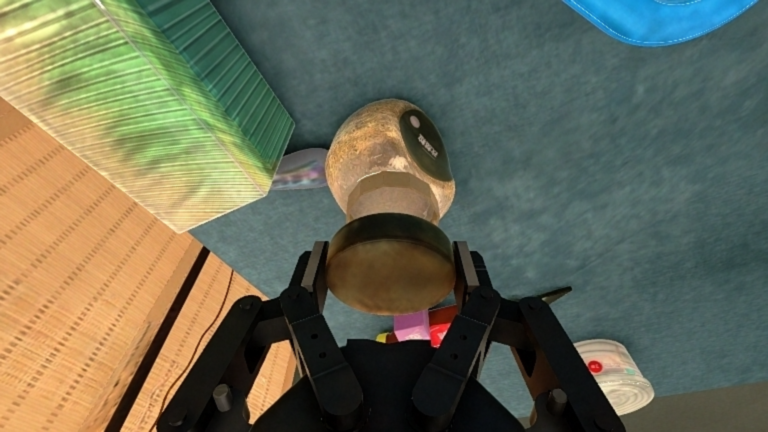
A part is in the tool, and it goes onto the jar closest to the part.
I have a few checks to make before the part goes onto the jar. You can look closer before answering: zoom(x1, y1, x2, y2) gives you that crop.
zoom(280, 100, 540, 360)
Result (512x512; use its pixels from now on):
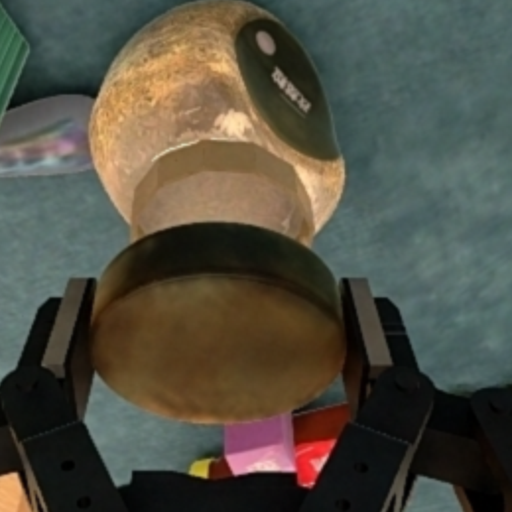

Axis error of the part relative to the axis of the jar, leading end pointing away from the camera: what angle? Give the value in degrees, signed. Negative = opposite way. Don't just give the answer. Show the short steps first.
If it were straight, the part would be seen about 47° from end-on
It's seen about 51° from end-on
Its back end leans 51 - 47 = 4° away from the camera, so its leading end points toward the camera
Answer: -4

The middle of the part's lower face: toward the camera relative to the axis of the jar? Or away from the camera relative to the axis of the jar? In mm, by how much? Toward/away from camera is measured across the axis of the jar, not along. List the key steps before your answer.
Leading end at [217, 305], jar at [221, 241]
Gap along the axis ≈ 36.4 mm
Pushed straight on, it lands at [217, 217]
Its miss has a component of 23.2 px toward the camera
Scale that way ≈ 2.4 px/mm
Offset = 23.2 / 2.4 = 9.7 mm
Answer: 9.7 mm toward
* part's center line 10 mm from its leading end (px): [217, 335]
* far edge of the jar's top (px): [221, 304]
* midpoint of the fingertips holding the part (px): [217, 306]
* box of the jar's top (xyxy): [129, 167, 313, 303]
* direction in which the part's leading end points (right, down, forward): [0.02, -0.71, 0.71]
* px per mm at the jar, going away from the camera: 2.3
